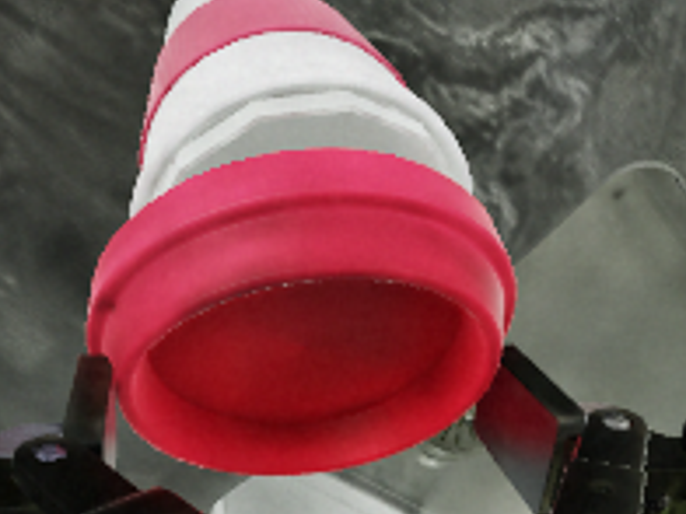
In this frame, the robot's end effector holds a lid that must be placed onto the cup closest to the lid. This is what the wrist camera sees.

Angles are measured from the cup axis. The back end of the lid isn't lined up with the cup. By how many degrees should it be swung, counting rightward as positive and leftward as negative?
+5°

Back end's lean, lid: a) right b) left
b

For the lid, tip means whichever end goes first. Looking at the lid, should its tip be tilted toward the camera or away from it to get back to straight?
away

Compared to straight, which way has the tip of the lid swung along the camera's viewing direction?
Toward the camera

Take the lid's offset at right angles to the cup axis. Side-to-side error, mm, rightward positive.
-5.6 mm

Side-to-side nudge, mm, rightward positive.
5.6 mm

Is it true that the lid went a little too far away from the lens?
No
